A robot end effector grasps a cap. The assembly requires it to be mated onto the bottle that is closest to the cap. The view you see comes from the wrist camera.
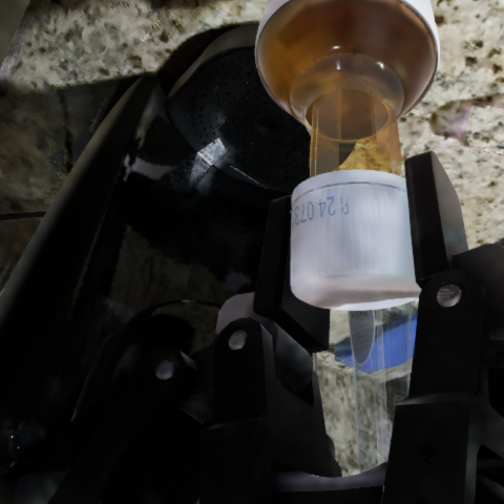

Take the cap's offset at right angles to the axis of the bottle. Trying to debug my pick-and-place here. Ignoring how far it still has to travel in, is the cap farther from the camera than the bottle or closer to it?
Closer
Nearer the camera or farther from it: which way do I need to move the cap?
Farther from it.
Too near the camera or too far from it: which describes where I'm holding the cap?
Too near the camera.
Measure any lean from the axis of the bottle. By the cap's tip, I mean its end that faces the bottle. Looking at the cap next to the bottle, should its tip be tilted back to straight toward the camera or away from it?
Its tip should be tilted back away from the camera.
